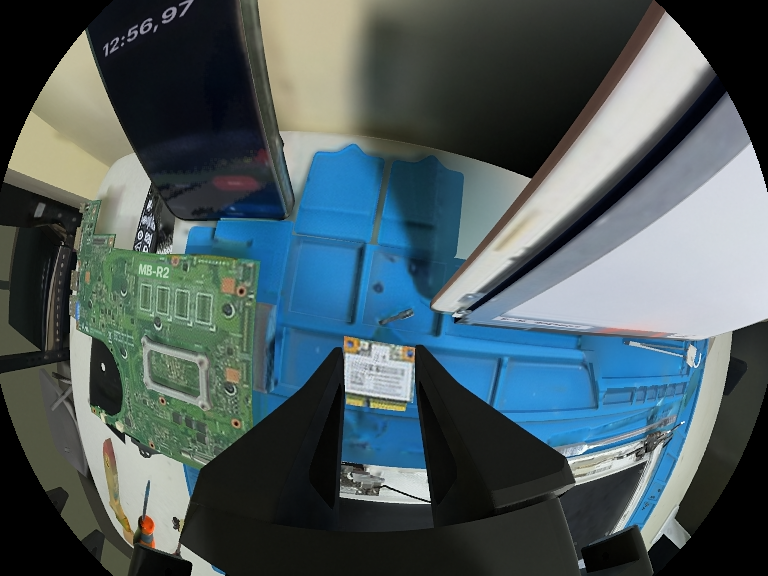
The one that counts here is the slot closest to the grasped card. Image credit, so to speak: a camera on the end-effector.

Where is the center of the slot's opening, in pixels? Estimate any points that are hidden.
[390, 376]

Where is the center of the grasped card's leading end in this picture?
[378, 374]

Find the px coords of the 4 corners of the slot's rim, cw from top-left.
[283, 326], [501, 357], [489, 412], [277, 384]

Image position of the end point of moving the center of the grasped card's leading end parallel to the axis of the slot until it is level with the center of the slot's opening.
[378, 367]

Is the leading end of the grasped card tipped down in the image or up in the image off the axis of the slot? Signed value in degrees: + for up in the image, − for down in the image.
-9

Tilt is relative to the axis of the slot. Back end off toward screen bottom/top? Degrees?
Toward screen top, 9°

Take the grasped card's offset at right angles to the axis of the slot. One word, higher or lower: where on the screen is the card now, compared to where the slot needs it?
higher

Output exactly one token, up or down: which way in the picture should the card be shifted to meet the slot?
down
